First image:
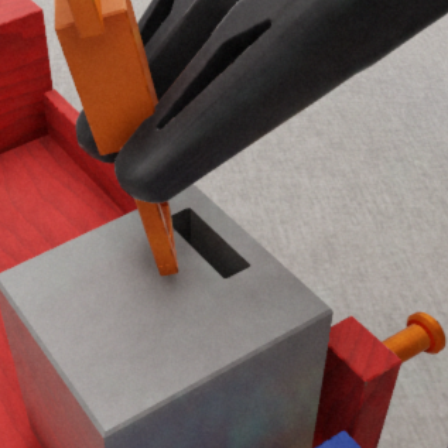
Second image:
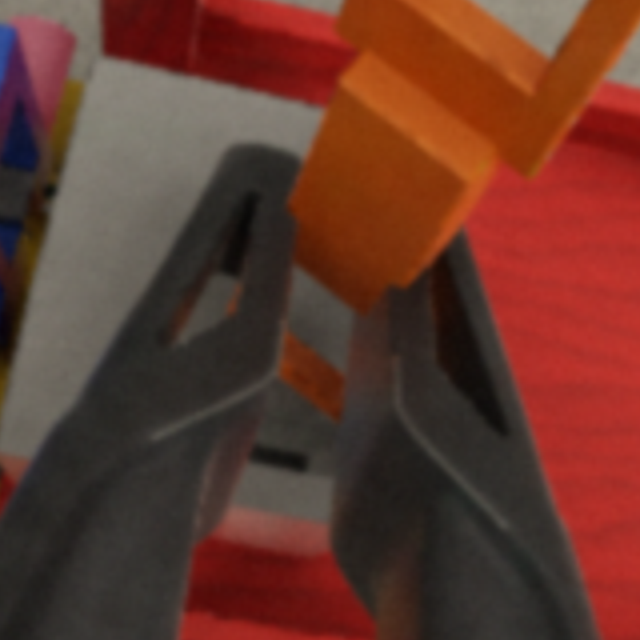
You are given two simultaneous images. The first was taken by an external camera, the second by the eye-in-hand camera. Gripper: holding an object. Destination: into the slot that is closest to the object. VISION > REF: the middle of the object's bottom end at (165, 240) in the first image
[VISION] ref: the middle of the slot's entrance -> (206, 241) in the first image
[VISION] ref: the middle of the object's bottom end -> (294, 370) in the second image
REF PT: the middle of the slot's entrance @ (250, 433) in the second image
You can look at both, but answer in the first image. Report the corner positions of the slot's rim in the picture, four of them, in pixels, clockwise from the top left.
(164, 219), (189, 207), (251, 265), (225, 279)

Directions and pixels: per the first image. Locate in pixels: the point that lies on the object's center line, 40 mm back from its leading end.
(103, 44)

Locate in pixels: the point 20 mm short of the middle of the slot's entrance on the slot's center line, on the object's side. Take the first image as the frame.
(206, 145)

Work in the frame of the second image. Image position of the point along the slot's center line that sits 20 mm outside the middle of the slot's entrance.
(277, 397)

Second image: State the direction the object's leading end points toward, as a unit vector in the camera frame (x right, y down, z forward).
[-0.24, 0.51, 0.82]

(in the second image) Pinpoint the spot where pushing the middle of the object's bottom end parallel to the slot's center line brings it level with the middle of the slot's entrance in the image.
(291, 373)

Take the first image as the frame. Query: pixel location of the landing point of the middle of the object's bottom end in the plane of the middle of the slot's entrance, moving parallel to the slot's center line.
(165, 247)

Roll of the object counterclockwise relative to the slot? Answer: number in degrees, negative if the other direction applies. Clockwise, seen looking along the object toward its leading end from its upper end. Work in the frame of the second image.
-29

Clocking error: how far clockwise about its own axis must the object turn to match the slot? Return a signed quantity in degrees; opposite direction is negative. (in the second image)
-29

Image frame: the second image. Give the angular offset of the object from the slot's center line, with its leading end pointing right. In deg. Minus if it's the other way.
-3

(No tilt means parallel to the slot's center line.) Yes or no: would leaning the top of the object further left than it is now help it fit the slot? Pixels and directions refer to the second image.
yes

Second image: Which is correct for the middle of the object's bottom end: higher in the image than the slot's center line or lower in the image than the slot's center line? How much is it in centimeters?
higher, 0.57 cm

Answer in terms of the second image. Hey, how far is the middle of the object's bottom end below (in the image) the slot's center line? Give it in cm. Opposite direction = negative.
-0.57

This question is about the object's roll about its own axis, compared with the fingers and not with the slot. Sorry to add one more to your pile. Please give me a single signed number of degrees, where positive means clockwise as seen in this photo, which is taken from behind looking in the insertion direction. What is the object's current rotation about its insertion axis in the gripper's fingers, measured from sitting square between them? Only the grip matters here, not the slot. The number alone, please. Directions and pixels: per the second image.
28

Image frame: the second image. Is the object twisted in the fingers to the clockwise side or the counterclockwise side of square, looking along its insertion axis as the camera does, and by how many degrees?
the clockwise side, 28 degrees

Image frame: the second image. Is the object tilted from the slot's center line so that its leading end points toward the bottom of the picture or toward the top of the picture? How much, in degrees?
down, 10 degrees

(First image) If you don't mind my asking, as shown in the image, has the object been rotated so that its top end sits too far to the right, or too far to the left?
Its top end sits 10° too far to the left.

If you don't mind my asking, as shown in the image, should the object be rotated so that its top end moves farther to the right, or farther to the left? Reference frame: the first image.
Its top end should move 10° farther to the right.

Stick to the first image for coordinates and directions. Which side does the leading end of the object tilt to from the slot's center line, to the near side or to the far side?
far side

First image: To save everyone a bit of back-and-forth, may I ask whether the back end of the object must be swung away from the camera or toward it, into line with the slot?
Away

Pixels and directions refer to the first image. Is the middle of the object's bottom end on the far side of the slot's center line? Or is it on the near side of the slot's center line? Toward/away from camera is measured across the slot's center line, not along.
near side

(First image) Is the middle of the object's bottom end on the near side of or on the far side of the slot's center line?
near side
